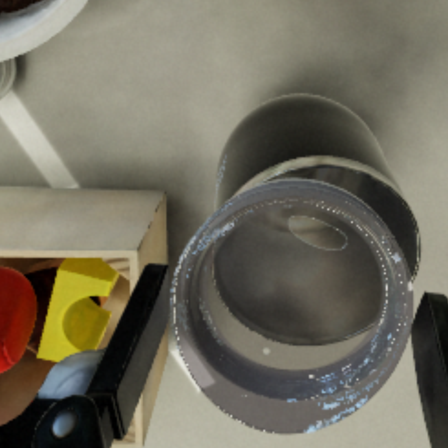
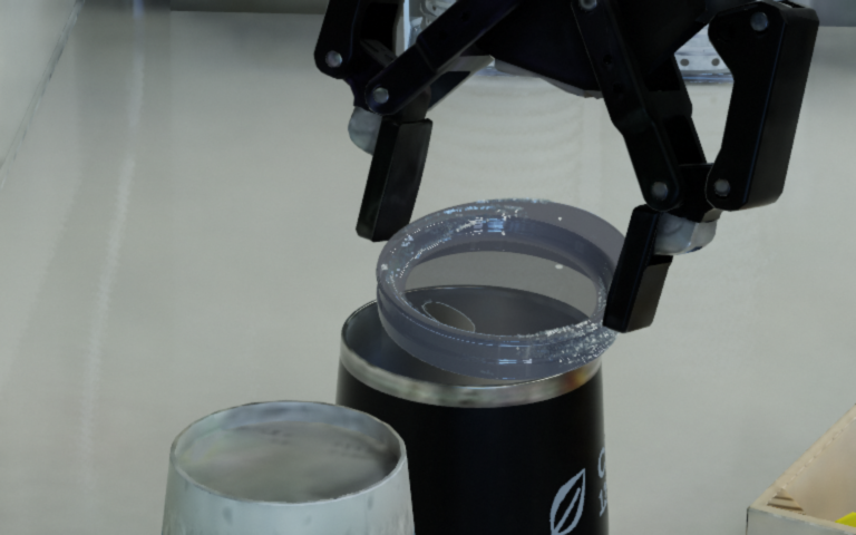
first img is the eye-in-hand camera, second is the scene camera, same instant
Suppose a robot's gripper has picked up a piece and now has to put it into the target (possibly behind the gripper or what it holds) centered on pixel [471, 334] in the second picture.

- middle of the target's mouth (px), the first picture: (318, 261)
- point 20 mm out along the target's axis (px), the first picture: (326, 300)
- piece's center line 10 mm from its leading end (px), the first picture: (293, 295)

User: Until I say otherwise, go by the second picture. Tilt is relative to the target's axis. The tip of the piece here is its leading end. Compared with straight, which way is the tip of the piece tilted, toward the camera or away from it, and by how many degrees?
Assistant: Away from the camera, 10°

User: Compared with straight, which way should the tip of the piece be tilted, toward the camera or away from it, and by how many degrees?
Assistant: Toward the camera, 10°
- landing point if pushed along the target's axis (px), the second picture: (500, 339)
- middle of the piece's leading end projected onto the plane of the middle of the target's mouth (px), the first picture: (292, 263)
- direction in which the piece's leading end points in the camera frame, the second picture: [-0.04, 0.85, 0.53]

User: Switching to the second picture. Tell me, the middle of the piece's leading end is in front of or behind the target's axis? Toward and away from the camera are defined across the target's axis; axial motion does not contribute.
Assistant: in front

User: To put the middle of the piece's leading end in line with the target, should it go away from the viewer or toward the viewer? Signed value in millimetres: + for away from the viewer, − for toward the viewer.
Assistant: 3.8
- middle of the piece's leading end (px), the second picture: (501, 313)
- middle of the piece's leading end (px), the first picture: (294, 278)
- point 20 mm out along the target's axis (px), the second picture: (472, 273)
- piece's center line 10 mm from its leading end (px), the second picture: (503, 286)

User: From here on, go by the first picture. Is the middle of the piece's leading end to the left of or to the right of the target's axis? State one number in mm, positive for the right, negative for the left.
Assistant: -9.6

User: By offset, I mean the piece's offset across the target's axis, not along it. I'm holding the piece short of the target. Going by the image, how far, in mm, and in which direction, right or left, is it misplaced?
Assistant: 9.6 mm, left

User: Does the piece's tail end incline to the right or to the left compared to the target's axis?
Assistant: left

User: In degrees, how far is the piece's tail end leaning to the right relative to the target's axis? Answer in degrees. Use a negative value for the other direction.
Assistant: -4

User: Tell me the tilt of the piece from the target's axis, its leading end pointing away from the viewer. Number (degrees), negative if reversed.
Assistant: 9

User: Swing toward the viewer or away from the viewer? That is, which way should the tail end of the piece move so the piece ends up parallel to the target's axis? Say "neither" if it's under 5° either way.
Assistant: away
